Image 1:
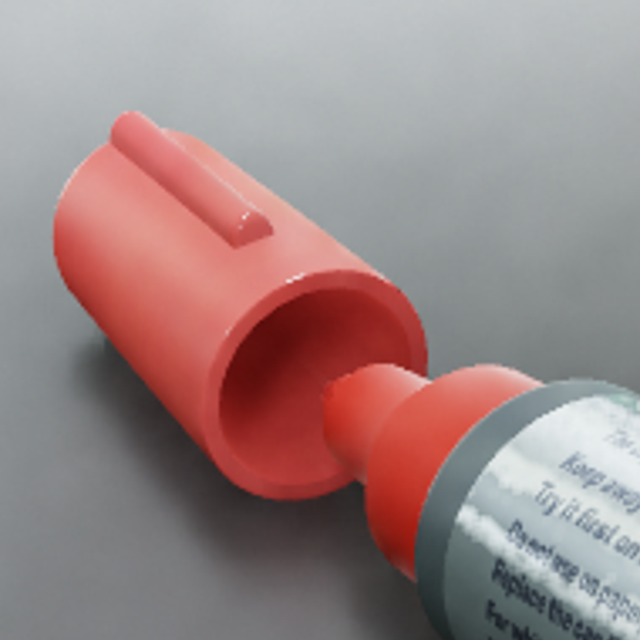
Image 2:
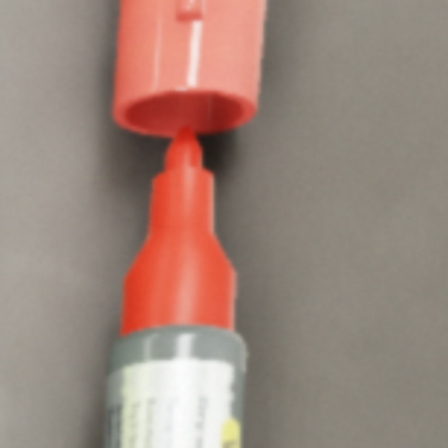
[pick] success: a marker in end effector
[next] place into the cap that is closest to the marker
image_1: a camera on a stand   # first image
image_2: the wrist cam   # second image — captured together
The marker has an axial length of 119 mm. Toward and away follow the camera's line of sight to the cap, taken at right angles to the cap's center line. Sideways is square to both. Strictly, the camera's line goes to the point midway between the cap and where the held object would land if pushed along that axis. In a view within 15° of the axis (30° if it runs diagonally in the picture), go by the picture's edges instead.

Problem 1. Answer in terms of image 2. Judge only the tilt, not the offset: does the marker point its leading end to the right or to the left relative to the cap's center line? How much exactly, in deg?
left, 2.2°

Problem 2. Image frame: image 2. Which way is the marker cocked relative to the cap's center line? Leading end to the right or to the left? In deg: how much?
left, 2.2°

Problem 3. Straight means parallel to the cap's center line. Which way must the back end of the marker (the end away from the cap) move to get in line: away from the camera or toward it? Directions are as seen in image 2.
Away from the camera

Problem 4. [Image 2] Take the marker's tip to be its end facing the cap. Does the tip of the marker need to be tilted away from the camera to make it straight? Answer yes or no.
no

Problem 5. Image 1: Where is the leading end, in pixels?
(330, 391)

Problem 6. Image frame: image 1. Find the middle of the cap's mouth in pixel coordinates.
(317, 389)

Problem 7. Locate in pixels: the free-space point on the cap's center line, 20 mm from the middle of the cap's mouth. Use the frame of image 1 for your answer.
(457, 523)

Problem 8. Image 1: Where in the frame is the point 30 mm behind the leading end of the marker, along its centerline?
(575, 545)

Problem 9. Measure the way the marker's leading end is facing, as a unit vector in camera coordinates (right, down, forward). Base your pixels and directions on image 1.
[-0.39, -0.40, 0.83]

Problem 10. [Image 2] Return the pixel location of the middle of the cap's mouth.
(183, 114)

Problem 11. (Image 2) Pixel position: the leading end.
(185, 127)

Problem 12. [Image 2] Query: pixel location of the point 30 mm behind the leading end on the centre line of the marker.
(175, 374)

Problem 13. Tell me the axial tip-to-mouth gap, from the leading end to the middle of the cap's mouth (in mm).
1.5 mm

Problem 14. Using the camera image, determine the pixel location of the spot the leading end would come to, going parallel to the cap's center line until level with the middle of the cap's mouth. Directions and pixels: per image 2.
(186, 113)

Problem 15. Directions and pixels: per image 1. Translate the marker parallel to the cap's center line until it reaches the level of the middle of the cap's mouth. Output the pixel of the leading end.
(320, 382)

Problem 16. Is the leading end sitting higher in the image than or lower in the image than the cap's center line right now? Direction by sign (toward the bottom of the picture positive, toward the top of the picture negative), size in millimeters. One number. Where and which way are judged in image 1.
-0.5
